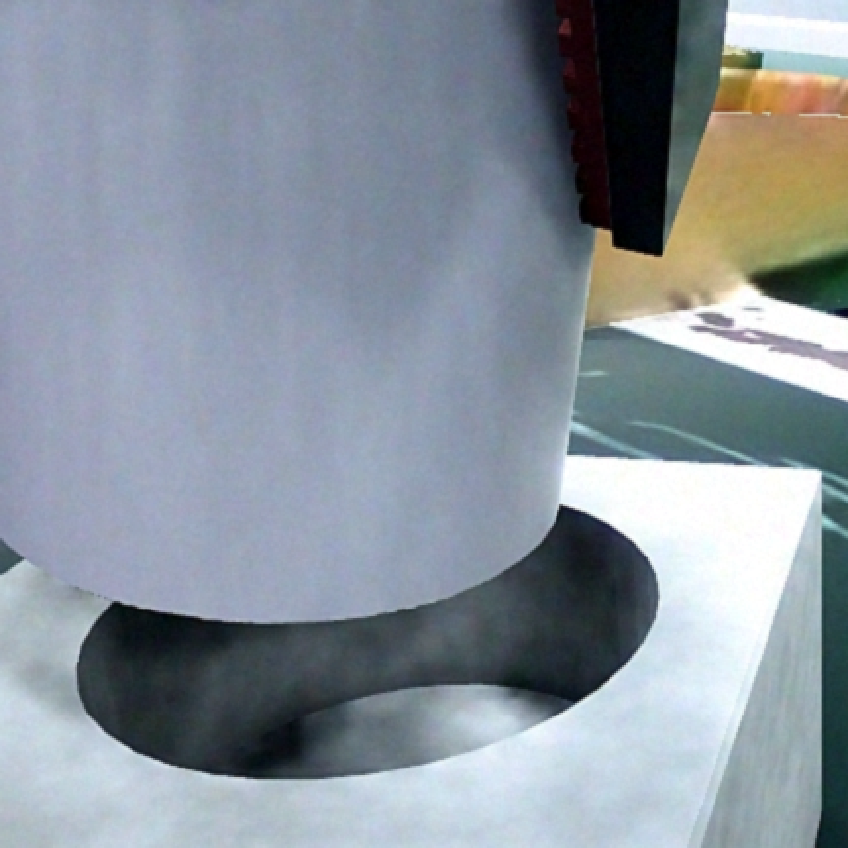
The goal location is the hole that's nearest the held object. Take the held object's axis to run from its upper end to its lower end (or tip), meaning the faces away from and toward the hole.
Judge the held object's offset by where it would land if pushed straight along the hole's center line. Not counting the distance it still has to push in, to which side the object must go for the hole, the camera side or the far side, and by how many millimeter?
To the camera side, 8.4 mm.
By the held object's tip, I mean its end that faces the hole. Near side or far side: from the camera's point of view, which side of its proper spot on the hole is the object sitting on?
Far side
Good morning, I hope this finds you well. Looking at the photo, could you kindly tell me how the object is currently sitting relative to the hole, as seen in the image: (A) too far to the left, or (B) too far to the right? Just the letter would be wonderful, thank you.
A
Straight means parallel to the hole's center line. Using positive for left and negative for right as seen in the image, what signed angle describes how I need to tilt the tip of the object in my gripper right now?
-9.2°
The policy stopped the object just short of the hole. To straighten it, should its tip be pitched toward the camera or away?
Its tip should be pitched toward the camera.
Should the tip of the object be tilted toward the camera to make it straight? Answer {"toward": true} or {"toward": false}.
{"toward": true}
